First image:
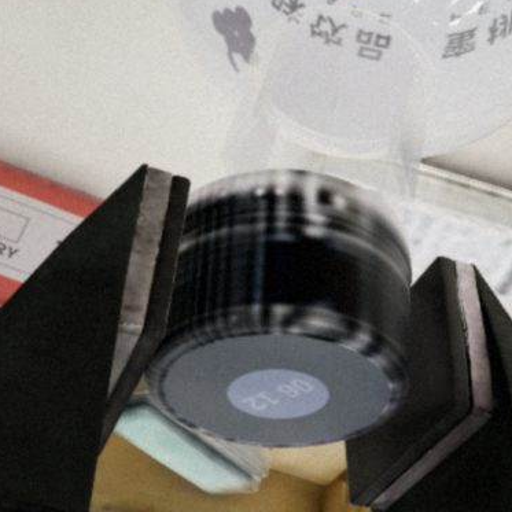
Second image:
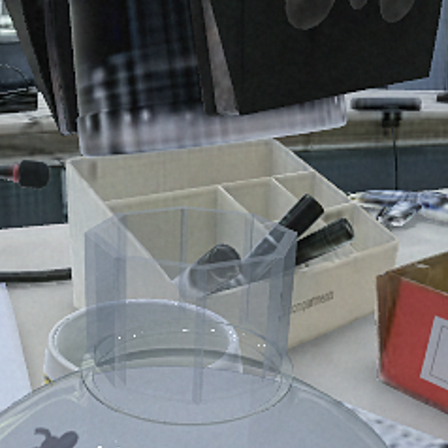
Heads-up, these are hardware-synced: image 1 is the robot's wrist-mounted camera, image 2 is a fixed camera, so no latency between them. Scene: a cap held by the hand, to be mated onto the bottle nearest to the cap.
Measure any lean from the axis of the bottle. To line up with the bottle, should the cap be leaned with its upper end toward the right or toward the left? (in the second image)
Its upper end should be leaned toward the right.

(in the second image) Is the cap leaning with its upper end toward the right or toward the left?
Its upper end is leaning toward the left.

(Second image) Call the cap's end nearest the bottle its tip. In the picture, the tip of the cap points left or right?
right

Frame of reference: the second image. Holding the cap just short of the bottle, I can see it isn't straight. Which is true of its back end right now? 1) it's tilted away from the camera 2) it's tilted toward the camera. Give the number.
1

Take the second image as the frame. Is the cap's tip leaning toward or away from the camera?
It's leaning toward the camera.

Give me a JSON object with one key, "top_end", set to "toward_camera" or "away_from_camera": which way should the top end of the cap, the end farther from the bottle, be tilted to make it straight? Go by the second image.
{"top_end": "toward_camera"}

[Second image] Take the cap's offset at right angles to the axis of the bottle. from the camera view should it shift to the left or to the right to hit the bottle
to the left
